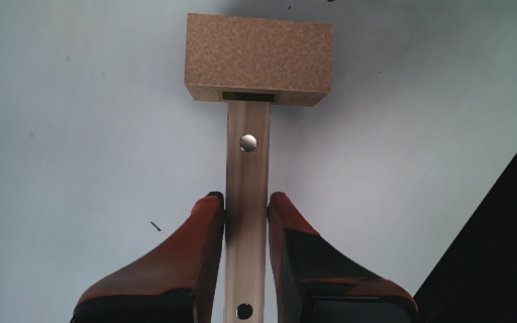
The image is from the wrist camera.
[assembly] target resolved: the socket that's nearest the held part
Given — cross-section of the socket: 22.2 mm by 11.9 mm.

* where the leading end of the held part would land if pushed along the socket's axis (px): [248, 99]
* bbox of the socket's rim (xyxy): [221, 91, 277, 102]
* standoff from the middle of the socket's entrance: 1 mm
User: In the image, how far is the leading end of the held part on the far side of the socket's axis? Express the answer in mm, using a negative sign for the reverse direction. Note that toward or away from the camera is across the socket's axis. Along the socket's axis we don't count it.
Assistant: 3
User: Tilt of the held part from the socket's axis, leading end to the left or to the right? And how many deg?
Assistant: 0°
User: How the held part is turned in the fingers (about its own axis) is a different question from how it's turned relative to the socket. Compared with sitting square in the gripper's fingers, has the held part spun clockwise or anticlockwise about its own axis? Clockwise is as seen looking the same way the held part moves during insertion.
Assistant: clockwise
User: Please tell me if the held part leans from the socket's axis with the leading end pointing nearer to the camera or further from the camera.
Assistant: nearer
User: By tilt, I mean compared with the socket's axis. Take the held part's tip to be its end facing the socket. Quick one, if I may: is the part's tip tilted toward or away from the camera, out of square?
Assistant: Toward
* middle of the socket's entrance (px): [249, 97]
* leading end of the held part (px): [248, 101]
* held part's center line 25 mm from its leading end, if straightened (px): [246, 159]
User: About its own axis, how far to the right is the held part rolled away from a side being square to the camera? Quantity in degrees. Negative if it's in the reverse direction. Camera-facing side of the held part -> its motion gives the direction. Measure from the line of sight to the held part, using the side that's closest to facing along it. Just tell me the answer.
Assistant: 8
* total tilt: 7°
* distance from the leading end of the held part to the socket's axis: 3 mm
